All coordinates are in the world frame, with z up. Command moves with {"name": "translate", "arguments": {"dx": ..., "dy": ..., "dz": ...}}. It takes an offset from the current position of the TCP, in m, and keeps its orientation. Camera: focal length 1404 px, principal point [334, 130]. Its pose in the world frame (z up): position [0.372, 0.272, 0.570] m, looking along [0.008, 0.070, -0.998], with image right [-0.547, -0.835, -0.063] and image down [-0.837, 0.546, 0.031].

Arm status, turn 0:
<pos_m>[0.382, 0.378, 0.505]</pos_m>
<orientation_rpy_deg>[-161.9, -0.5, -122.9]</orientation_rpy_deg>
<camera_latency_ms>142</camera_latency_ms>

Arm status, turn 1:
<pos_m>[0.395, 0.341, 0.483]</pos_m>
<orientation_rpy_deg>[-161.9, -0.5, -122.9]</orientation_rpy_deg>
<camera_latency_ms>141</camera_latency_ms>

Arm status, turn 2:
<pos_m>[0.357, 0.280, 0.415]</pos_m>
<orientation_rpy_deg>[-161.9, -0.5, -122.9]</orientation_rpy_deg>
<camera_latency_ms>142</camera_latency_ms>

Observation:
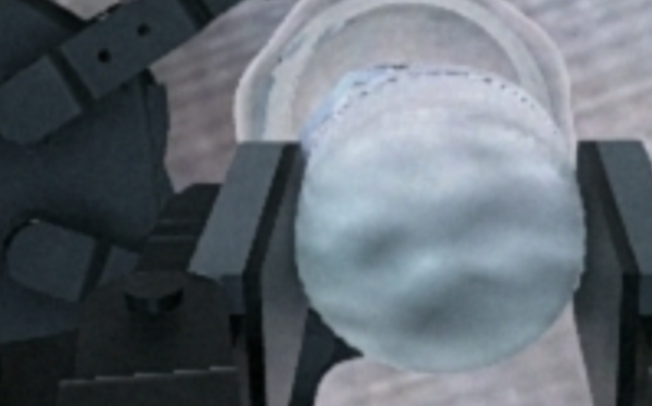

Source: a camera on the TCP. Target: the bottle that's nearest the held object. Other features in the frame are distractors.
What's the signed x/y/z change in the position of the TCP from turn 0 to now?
[-0.025, -0.098, -0.090]
